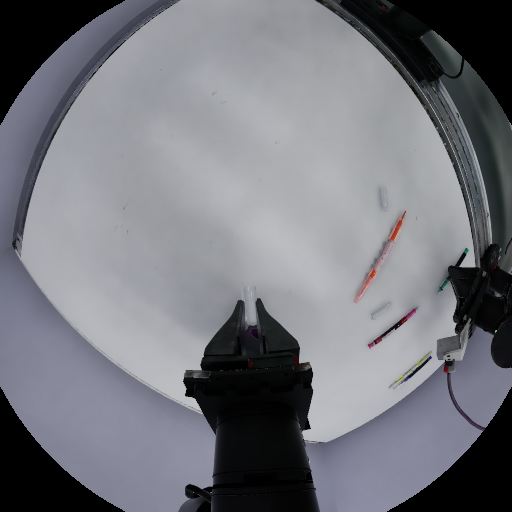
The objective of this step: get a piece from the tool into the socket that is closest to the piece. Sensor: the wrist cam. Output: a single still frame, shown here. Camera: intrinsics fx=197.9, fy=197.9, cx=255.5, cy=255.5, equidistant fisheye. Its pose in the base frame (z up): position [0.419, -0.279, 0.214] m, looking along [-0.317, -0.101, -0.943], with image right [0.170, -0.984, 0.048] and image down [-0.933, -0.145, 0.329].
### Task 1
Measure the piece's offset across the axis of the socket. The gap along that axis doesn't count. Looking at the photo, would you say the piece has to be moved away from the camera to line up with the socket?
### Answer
No
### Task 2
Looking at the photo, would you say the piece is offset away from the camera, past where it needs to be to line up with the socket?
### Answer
Yes
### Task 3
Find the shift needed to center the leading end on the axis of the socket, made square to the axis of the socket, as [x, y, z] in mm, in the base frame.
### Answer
[1.1, -7.3, 2.1]
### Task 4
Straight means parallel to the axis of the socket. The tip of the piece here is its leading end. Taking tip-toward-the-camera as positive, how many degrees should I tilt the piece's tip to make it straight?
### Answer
-15 degrees
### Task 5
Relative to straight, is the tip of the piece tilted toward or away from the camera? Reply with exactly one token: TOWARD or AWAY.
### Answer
TOWARD
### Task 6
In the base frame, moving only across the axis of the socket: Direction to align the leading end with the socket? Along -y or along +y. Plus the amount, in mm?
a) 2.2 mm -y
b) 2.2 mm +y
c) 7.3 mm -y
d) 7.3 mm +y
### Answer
c
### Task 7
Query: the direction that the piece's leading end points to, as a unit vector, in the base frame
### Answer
[-0.97, -0.23, 0.02]
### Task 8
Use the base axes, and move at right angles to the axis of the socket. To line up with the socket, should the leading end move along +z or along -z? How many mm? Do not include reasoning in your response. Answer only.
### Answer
2.1 mm +z
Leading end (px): (251, 321)
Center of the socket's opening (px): (258, 333)
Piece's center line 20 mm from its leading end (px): (249, 305)
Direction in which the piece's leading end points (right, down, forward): [0.06, 0.95, 0.31]
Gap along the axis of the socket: 18.6 mm
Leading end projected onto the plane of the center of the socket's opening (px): (252, 332)
